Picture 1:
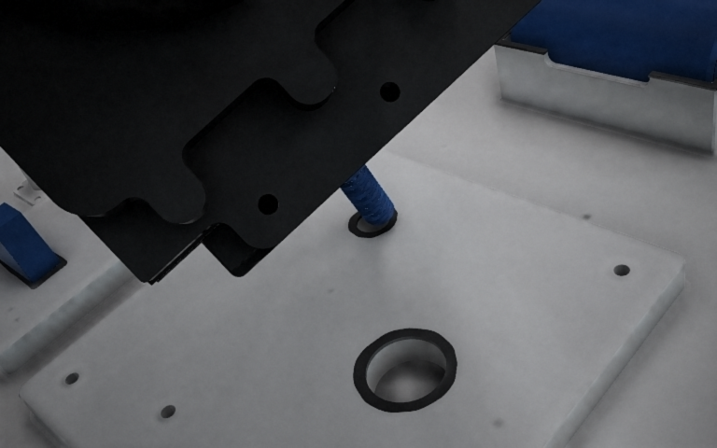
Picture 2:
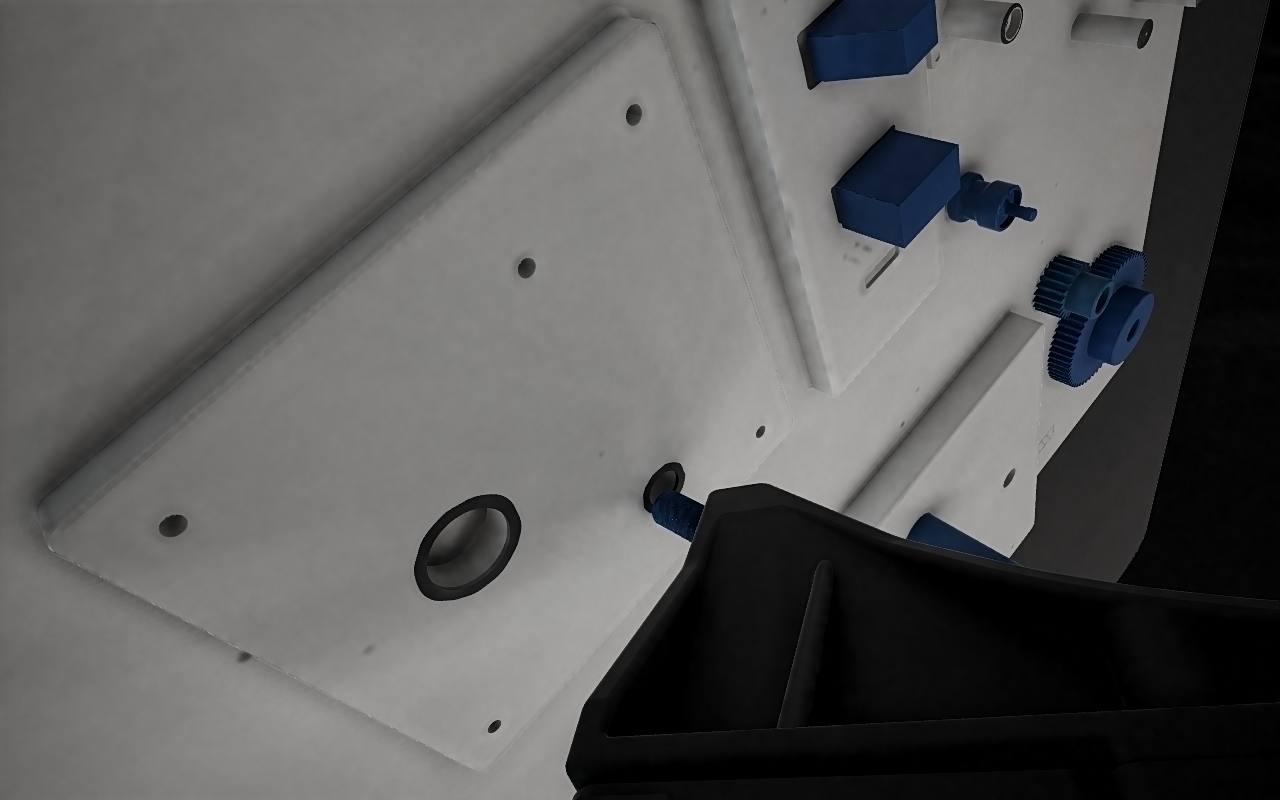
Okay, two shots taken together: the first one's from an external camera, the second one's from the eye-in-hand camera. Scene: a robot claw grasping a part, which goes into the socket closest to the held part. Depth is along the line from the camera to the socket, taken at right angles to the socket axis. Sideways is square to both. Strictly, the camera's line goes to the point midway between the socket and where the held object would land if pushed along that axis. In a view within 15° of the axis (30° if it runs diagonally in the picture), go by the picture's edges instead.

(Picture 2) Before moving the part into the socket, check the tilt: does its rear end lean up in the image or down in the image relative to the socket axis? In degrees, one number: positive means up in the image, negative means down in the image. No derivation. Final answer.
6

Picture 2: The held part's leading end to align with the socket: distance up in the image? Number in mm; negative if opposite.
3

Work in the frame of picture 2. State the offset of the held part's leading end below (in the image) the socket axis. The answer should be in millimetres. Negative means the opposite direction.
3

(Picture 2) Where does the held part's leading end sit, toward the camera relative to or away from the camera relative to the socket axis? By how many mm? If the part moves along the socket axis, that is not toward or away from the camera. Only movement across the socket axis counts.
0 mm

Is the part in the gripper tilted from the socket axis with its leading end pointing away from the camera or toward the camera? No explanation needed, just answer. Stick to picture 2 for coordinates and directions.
Away
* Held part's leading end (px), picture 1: (379, 212)
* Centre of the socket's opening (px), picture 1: (372, 220)
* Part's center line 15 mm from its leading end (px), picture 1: (352, 177)
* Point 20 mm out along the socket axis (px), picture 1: (354, 158)
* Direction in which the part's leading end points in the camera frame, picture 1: [0.44, 0.55, 0.71]
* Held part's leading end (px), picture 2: (666, 507)
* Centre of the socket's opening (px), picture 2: (664, 488)
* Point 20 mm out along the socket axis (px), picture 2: (730, 534)
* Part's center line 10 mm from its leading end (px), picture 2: (695, 521)
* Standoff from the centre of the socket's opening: 4 mm
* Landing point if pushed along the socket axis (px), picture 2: (655, 499)
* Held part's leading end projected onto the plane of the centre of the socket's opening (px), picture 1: (382, 223)

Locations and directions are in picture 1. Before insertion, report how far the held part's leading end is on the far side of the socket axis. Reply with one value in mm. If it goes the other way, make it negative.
-2

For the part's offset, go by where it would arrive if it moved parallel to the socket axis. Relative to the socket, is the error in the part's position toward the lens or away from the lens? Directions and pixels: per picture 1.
Toward the lens
